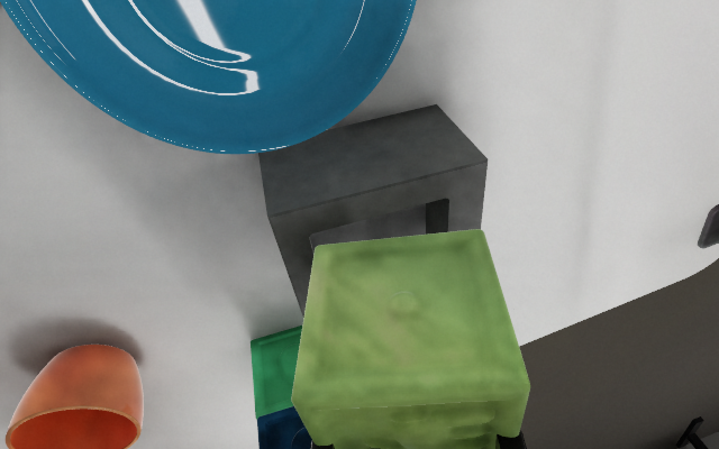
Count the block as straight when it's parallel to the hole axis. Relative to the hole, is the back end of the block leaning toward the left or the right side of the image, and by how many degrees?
Toward the left side, 15.3 degrees

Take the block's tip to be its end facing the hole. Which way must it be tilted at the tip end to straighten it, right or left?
left

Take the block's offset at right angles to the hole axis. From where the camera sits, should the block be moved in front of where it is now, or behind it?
behind

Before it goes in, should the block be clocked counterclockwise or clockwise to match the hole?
clockwise

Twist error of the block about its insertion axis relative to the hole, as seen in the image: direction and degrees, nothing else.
counterclockwise 2.0°
